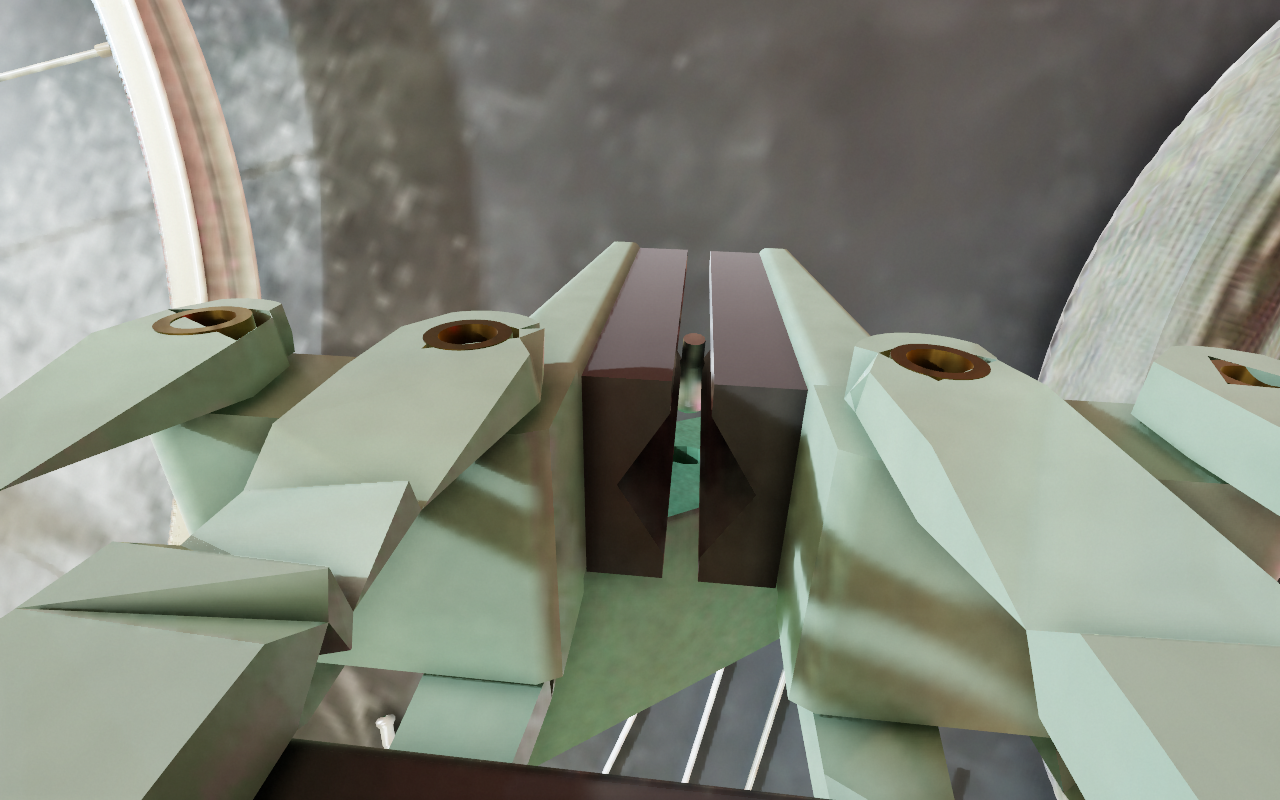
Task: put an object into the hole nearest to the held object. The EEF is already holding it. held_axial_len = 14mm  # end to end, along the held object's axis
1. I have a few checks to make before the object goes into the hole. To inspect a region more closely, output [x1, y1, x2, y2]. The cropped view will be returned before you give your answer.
[560, 340, 780, 560]
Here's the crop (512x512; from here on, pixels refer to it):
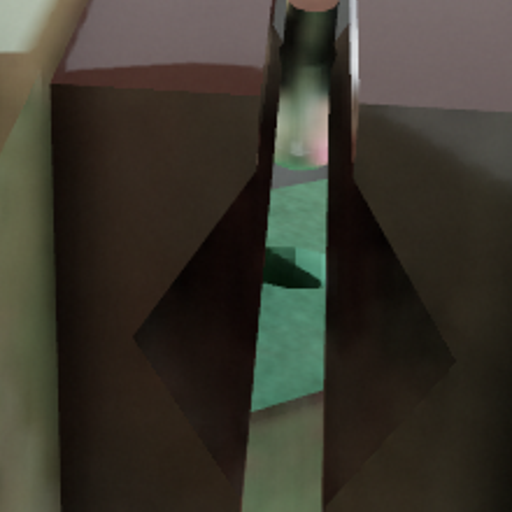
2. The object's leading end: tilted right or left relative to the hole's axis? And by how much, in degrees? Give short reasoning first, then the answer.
Leading end at (298, 151)
10 mm back along its center line: (309, 40)
If it were straight, that would be at (310, 20)
The difference has a component of 0.1 px right
At about 14.04 px/mm, that's 0.1 / 14.04 = 0.0 mm
Its rear end leans asin(0.0 / 10) = 0° that way
=> 0°
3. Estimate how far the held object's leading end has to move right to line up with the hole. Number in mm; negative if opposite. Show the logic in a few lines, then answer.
Leading end at (298, 151), hole at (291, 267)
Gap along the axis ≈ 9.4 mm
Pushed straight in, it lands at (288, 267)
Its miss has a component of 3.3 px left
Scale that way ≈ 13.07 px/mm
Offset = 3.3 / 13.07 = 0.3 mm
=> 0.3
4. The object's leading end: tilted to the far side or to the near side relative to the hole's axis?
far side
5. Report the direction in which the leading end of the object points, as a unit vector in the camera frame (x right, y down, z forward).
[-0.02, 0.78, 0.62]
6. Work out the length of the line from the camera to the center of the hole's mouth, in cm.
10.7 cm
